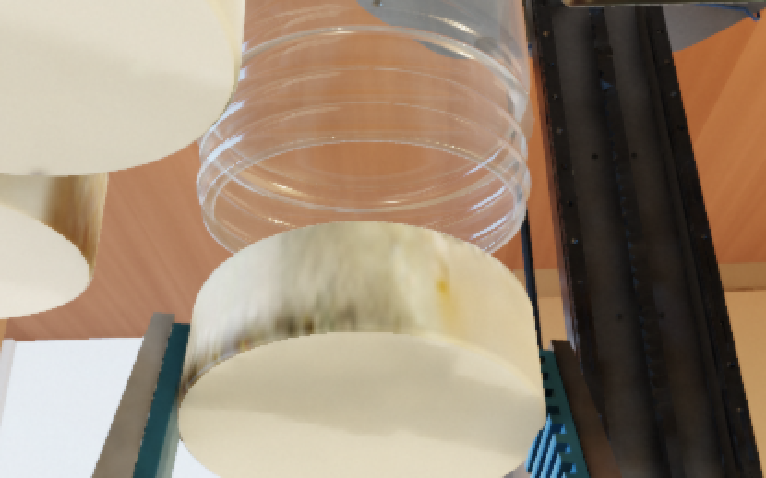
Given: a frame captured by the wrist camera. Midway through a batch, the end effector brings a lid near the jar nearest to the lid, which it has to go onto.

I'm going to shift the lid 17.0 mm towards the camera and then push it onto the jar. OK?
No. Swing the lid's rear end 14° away from the camera, pivoting on its leading end. Then make that move, and guide it straight on.
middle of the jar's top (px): (366, 221)
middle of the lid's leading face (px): (365, 330)
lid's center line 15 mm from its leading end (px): (363, 404)
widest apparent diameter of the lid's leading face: 340 px
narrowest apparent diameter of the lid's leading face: 194 px
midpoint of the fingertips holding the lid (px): (363, 367)
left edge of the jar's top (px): (201, 222)
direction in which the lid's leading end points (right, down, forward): [-0.03, -0.73, 0.68]
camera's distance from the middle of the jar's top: 15.6 cm
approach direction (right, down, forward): [-0.04, -0.88, 0.48]
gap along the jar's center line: 13.8 mm
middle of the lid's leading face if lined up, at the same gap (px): (366, 295)
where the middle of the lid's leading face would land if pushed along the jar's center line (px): (364, 261)
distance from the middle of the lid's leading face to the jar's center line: 17.0 mm
